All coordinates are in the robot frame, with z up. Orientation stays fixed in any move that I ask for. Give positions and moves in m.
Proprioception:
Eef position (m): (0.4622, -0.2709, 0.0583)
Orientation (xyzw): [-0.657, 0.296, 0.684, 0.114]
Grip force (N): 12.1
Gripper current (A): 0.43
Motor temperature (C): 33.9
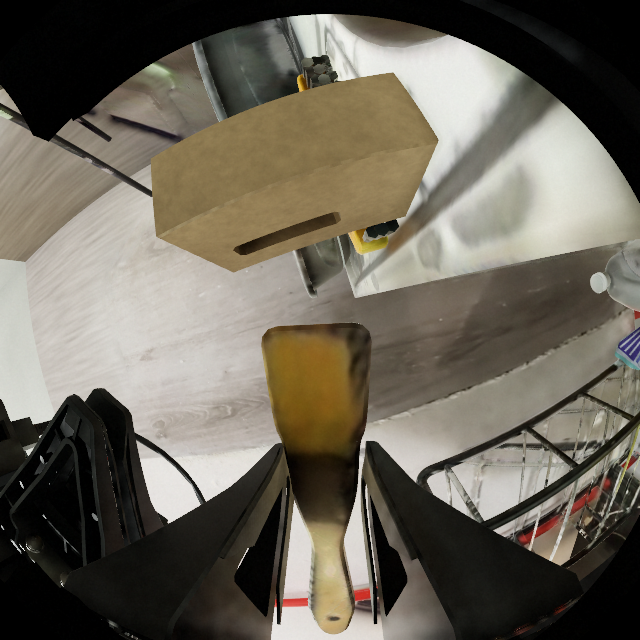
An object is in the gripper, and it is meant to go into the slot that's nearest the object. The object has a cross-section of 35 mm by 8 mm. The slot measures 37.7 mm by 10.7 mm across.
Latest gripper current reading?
0.43 A
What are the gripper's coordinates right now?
(0.4622, -0.2709, 0.0583)
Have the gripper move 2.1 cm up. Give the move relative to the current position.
(0.0000, 0.0000, 0.0210)
